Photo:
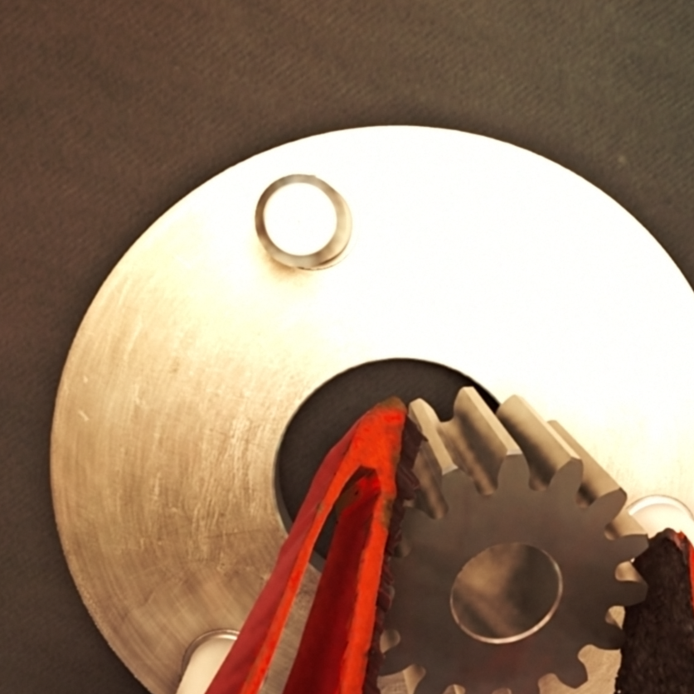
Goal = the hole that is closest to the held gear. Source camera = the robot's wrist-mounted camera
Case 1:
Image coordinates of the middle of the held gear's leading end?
(463, 505)

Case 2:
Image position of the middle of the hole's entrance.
(400, 483)

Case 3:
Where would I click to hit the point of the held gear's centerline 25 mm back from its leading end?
(506, 592)

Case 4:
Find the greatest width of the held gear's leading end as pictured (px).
250 px

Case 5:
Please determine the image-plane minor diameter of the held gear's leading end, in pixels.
217 px

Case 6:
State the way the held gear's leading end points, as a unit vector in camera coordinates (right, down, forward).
[-0.17, -0.30, 0.94]

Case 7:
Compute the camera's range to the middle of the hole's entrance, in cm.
14.9 cm

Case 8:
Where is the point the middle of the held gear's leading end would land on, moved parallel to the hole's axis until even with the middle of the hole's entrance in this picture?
(449, 463)

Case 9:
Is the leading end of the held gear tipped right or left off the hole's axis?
left

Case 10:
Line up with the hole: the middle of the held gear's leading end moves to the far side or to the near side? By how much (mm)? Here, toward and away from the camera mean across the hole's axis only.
far side, 2 mm

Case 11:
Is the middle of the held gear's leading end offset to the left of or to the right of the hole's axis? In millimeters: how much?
right, 10 mm

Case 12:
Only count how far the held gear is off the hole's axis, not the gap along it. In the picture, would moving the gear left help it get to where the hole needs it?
Yes

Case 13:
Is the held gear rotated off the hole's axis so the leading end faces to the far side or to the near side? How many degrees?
near side, 9 degrees

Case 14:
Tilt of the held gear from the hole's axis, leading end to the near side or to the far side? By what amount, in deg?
near side, 9 degrees
